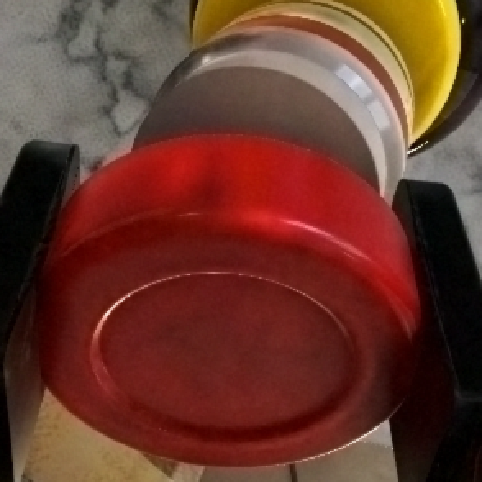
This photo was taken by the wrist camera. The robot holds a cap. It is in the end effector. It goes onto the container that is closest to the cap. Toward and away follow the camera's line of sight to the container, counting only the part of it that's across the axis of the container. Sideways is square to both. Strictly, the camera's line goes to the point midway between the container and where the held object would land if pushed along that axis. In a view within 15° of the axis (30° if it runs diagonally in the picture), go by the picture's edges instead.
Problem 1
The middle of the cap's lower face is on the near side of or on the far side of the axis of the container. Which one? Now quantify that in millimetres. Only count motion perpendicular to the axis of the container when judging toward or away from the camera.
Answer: Near side, 1.8 mm
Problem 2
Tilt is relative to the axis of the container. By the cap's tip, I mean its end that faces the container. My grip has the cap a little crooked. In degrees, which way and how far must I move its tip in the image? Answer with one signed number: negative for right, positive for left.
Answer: -18°
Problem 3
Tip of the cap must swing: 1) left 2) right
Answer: 2
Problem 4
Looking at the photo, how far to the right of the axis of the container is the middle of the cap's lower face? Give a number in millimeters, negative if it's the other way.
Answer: 3.3
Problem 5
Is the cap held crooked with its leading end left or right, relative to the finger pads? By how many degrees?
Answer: Right, 1°
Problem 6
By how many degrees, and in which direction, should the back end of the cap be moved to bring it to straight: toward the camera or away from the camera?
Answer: 14°, toward the camera
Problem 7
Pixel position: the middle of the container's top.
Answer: [249, 191]
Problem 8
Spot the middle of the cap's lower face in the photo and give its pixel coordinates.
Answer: [229, 273]
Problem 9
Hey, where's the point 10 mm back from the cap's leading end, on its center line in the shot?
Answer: [225, 339]
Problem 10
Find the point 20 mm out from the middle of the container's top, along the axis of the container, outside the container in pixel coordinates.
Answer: [215, 245]
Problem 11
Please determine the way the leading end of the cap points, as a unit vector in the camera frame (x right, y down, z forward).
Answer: [0.05, -0.61, 0.79]
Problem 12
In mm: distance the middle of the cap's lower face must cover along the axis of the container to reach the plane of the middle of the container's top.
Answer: 27.4 mm
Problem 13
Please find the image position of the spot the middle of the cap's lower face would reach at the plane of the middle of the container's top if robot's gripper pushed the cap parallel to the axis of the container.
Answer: [273, 193]
